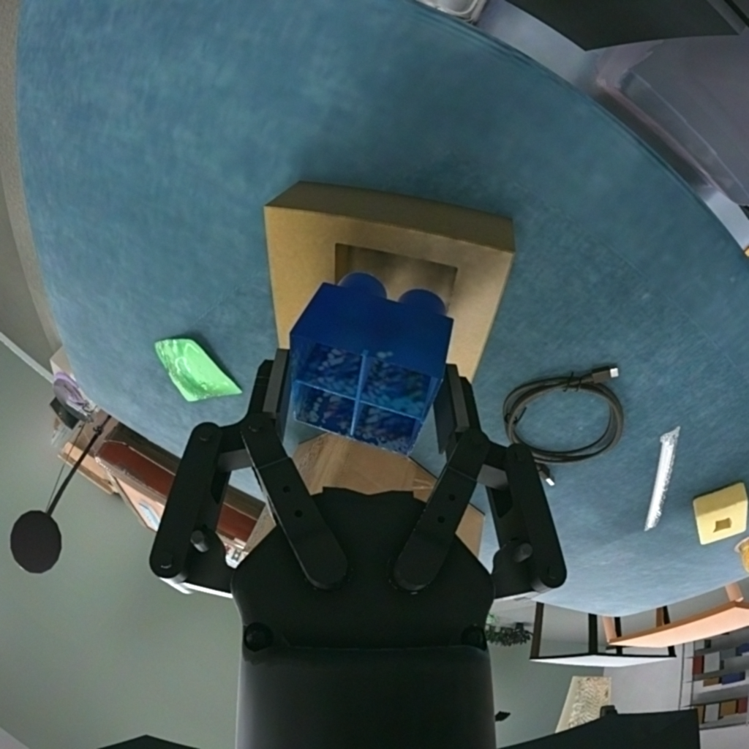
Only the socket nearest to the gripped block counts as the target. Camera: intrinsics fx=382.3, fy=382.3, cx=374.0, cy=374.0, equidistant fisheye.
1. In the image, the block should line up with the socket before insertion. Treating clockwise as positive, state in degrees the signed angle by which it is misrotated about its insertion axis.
+4°

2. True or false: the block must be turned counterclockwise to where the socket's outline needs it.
True

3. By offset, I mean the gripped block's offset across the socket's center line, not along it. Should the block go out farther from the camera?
No

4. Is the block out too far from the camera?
Yes

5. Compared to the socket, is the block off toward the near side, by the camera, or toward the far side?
Toward the far side, 2 mm.

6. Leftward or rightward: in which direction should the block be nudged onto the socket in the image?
Leftward

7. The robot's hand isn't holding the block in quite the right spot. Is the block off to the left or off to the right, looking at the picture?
It's off to the right.

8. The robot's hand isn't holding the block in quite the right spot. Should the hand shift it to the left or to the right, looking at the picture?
It should shift it to the left.
